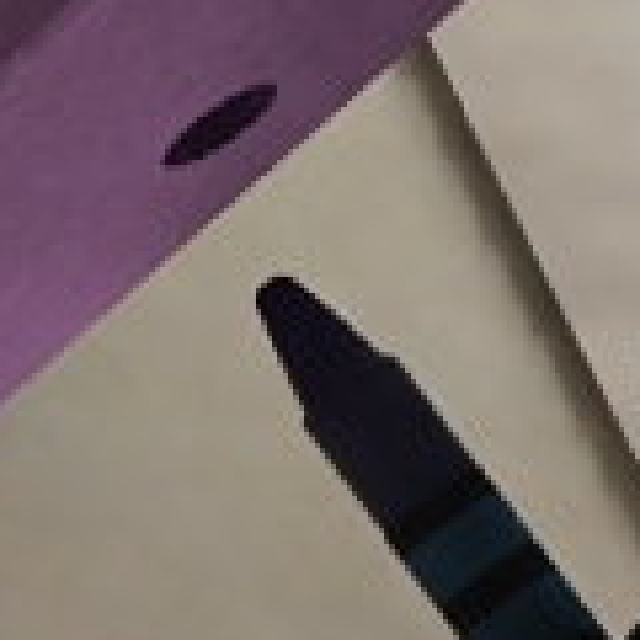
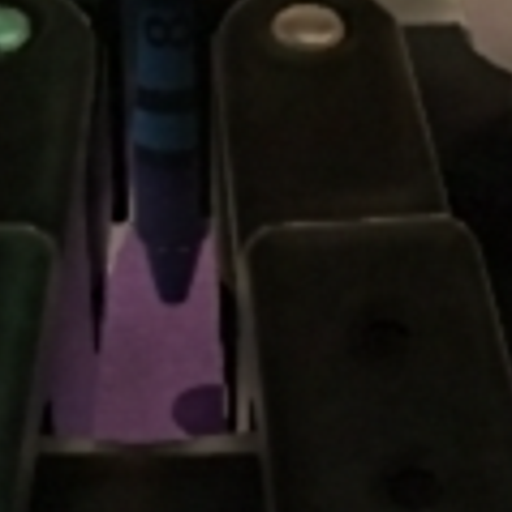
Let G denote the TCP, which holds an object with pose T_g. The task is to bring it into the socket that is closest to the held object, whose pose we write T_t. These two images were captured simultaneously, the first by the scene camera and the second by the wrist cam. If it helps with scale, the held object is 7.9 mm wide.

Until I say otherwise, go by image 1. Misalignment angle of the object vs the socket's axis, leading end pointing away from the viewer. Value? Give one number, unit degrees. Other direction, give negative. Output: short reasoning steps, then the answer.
If it were straight, the object would be seen about 76° from end-on
It's seen about 81° from end-on
Its rear end leans 81 - 76 = 5° away from the viewer, so its leading end points toward the viewer
Answer: -5
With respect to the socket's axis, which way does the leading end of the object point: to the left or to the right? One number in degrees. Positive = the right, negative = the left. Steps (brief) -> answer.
Leading end at (266, 281)
20 mm back along its center line: (447, 521)
If it were straight, that would be at (436, 525)
The difference has a component of 10.9 px to the right
At about 15.28 px/mm, that's 10.9 / 15.28 = 0.7 mm
Its rear end leans asin(0.7 / 20) = 2° that way, so its leading end points to the left
Answer: -2
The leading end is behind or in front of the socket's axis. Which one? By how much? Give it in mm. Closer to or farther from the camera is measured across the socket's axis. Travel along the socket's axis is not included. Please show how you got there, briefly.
Image 1: leading end at (266, 281), socket at (220, 125)
Image 2: leading end at (173, 301), socket at (216, 413)
Let g be the gap along the axis, d the offset away from image 1's camera, and s the offset to the right in image 1
s ≈ -3.3 mm
In image 1 it looks 10.2 mm out along the axis: 0.96 g + 0.27 d = 10.2
In image 2 it looks -5.7 mm across the axis (right is positive): -0.87 d - 0.49 s = -5.7
Solving: g = 8.3 mm, d = 8.4 mm
Answer: 8.4 mm behind
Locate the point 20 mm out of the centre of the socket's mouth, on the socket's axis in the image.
(392, 372)
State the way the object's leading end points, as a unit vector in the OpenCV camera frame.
[-0.60, -0.78, 0.17]
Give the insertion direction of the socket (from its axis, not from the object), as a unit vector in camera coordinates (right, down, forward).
[-0.56, -0.79, 0.25]
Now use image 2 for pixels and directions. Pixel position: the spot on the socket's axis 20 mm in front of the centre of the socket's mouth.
(236, 255)
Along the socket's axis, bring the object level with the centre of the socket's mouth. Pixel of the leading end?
(167, 363)
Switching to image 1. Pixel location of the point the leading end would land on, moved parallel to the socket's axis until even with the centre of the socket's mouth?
(197, 182)
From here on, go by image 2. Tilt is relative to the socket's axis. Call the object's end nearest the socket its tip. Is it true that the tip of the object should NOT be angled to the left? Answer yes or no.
no
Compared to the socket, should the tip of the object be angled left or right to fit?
Left.
